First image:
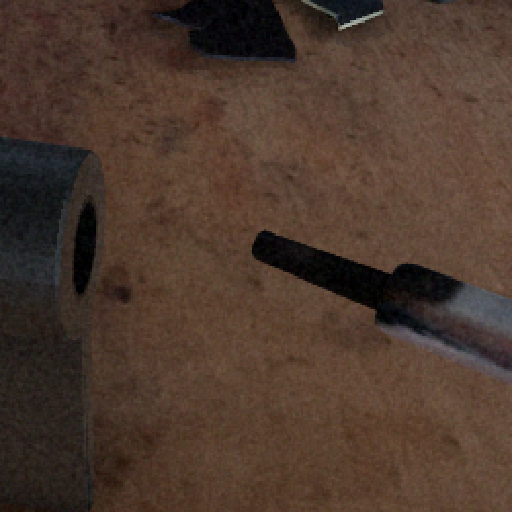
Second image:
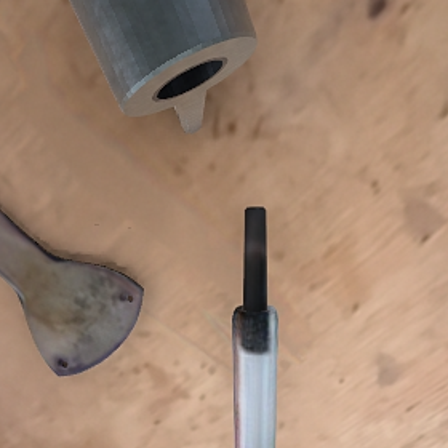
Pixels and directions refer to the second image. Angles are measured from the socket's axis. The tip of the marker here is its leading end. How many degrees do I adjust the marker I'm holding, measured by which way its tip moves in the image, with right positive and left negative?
-22.9°

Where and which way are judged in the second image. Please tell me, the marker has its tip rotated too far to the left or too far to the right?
Too far to the right.

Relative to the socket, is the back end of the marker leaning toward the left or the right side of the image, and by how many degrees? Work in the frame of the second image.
Toward the left side, 22.9 degrees

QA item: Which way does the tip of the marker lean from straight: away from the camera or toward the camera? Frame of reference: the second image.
The tip leans 2.0° away from the camera.

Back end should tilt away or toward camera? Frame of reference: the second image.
away

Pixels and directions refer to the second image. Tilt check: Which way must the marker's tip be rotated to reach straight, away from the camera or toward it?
The tip must be rotated 2.0° toward the camera.

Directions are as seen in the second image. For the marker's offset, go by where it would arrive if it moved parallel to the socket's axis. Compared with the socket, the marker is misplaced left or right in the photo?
Right

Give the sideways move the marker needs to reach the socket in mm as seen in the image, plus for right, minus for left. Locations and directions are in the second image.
-2.5 mm

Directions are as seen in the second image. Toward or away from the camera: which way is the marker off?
Toward the camera

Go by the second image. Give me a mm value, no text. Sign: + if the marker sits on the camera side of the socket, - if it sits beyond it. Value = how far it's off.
2.9

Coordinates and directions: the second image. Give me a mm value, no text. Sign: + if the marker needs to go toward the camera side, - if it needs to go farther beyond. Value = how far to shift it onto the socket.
-2.9
